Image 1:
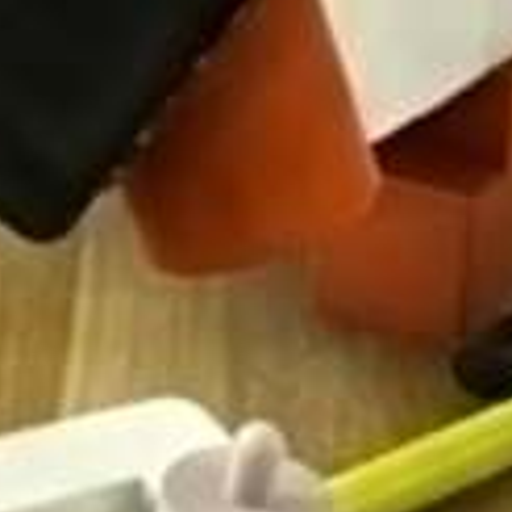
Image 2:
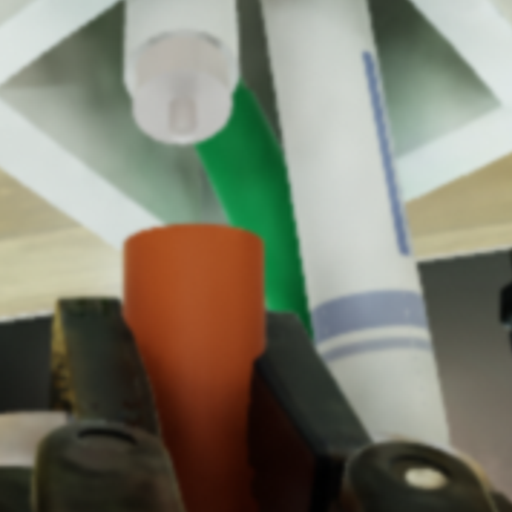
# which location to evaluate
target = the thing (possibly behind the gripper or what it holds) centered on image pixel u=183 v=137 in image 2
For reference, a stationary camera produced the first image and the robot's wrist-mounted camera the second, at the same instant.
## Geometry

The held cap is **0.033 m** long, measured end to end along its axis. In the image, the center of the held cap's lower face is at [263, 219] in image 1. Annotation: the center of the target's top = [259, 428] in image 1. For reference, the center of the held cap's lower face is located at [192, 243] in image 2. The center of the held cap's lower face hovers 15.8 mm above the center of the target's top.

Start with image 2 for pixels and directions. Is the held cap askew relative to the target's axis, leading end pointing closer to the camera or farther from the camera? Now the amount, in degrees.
closer, 21 deg
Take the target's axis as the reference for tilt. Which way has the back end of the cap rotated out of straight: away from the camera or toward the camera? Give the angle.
Away from the camera, 21°
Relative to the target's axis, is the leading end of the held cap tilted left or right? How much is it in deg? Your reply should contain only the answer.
right, 3 deg
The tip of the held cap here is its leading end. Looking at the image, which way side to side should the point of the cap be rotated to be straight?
Left
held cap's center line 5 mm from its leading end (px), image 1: [238, 148]
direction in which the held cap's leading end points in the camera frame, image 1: [0.27, 0.90, 0.34]
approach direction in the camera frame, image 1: [-0.09, 0.91, 0.41]
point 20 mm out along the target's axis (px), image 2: [192, 271]
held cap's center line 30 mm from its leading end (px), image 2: [194, 507]
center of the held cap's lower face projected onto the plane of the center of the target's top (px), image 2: [185, 138]
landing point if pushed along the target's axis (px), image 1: [254, 430]
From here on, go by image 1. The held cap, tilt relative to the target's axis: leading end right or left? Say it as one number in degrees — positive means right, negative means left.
20
